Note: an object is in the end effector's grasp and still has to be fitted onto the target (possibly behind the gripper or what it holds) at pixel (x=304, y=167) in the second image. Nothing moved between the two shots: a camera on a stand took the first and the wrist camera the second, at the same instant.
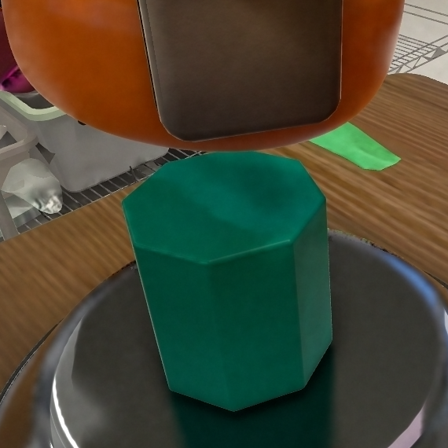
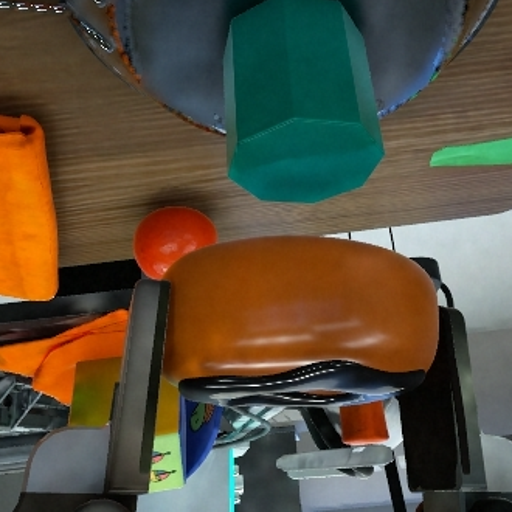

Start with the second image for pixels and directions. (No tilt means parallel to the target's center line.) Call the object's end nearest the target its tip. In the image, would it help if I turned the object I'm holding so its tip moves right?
No
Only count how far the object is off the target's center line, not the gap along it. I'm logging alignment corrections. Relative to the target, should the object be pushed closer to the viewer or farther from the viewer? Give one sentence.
It should be pushed farther from the viewer.
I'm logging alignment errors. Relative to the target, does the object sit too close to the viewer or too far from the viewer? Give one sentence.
It sits too close to the viewer.
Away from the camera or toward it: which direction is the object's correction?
Away from the camera.
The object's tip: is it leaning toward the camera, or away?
toward
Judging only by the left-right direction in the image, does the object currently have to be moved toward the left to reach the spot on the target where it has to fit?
No
